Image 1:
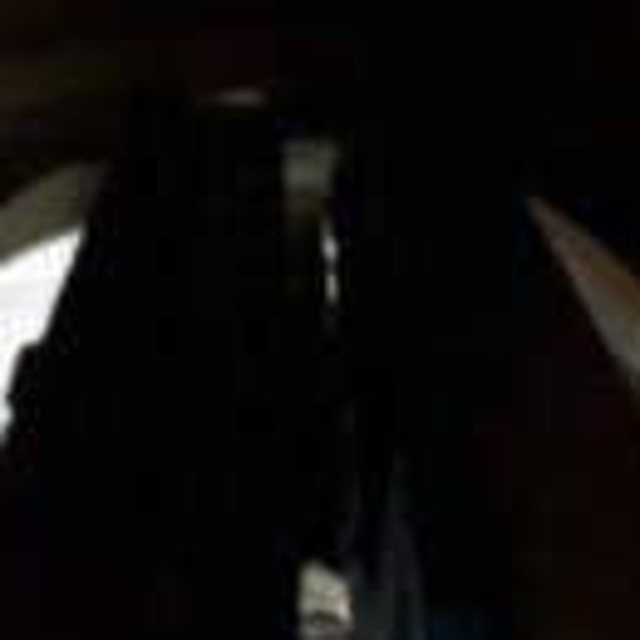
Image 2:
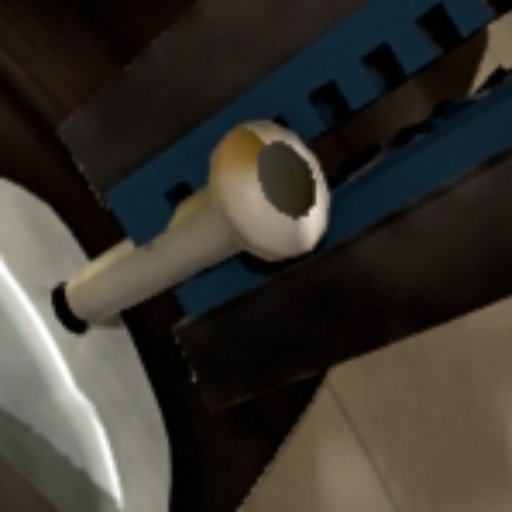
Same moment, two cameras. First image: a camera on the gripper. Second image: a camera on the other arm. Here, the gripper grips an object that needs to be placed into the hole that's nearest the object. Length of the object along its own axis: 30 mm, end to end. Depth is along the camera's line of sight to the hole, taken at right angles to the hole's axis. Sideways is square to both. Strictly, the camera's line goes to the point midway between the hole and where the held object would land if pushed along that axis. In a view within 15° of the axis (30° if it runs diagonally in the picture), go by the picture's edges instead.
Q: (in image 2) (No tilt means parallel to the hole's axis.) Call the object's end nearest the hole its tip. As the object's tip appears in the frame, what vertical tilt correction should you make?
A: Tip tilted down
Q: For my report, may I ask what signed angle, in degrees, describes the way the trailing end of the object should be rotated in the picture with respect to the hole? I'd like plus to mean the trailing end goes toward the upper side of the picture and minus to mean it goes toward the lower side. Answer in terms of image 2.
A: +2°
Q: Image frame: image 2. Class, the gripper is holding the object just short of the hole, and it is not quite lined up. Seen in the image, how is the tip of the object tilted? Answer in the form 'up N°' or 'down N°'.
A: up 2°
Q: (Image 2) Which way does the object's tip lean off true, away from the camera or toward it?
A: Away
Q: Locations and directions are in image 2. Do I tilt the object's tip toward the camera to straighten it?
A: Yes.
